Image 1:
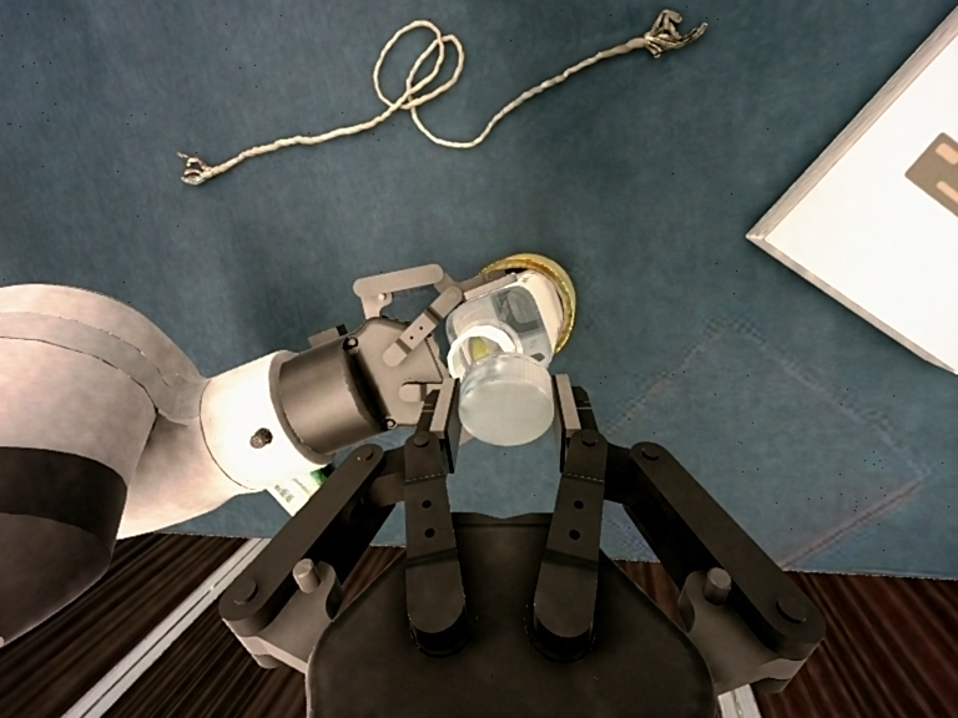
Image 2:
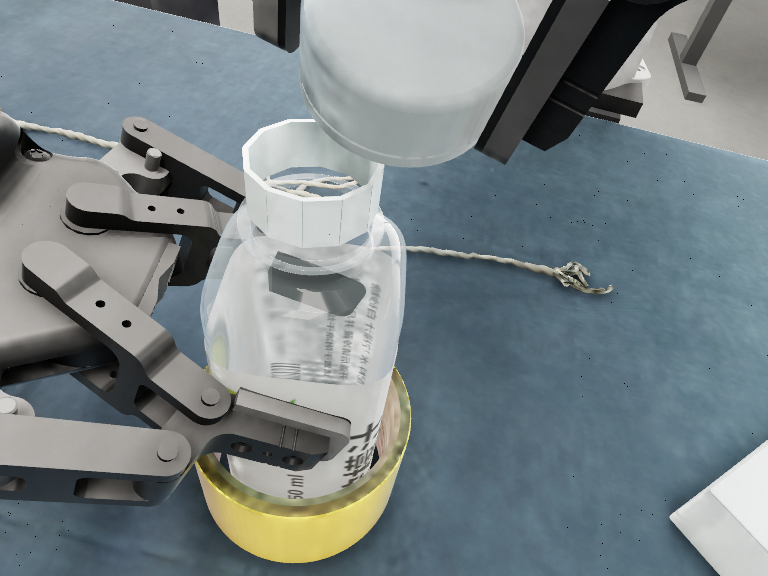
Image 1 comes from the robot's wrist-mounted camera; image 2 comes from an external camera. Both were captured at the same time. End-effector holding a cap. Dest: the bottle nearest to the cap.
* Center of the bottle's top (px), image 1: (479, 364)
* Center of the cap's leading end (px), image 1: (506, 387)
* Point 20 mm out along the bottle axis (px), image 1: (468, 377)
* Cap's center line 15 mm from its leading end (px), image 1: (505, 410)
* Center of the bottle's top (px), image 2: (313, 156)
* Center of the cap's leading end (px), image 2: (399, 81)
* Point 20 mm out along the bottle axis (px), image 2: (316, 79)
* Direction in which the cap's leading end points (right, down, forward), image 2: [-0.14, 0.34, 0.93]
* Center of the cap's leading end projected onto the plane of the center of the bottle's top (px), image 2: (384, 184)
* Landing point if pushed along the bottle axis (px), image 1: (515, 367)
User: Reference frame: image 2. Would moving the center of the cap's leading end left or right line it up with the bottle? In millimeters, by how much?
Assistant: Left, 17.6 mm
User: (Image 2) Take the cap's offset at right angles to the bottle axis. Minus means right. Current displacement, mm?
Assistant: -17.6 mm
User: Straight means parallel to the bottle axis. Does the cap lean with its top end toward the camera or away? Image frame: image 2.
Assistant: toward
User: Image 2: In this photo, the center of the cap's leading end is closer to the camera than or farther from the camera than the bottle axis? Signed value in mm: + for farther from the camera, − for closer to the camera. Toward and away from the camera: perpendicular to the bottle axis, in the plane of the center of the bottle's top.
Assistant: -8.4
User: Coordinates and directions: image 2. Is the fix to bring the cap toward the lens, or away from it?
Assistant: Away from the lens, 8.4 mm.
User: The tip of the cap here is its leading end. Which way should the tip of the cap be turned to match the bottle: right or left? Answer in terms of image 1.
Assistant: Right
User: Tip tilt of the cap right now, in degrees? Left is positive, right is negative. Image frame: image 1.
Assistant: +10°
